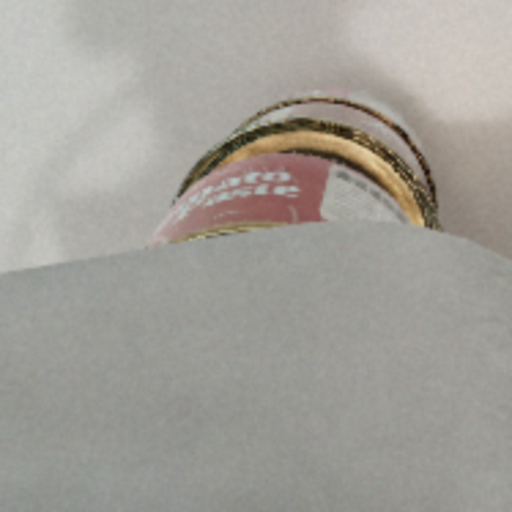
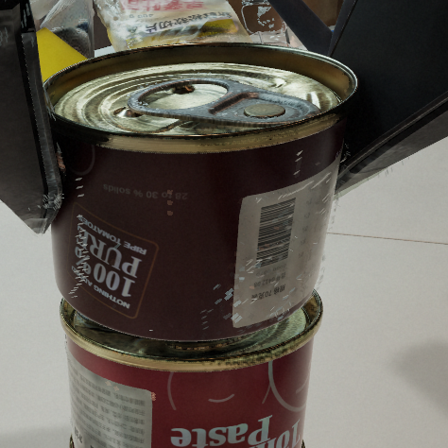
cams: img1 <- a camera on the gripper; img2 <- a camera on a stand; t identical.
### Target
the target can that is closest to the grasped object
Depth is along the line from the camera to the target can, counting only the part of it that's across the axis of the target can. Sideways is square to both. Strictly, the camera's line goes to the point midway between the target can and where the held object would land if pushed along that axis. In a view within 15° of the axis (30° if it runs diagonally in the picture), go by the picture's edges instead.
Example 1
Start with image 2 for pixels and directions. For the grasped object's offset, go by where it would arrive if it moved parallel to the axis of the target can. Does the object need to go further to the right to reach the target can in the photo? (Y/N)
Y

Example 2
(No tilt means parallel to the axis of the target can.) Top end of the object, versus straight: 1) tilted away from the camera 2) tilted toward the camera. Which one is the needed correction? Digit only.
1

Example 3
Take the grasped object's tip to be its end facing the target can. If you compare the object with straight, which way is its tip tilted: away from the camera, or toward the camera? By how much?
Away from the camera, 7.9 degrees

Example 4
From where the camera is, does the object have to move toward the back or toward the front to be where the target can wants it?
back

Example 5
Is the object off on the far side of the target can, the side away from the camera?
No

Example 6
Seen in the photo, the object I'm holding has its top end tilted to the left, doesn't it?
No

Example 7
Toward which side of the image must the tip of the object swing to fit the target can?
Right

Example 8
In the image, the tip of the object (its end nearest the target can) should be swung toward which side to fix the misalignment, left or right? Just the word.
right
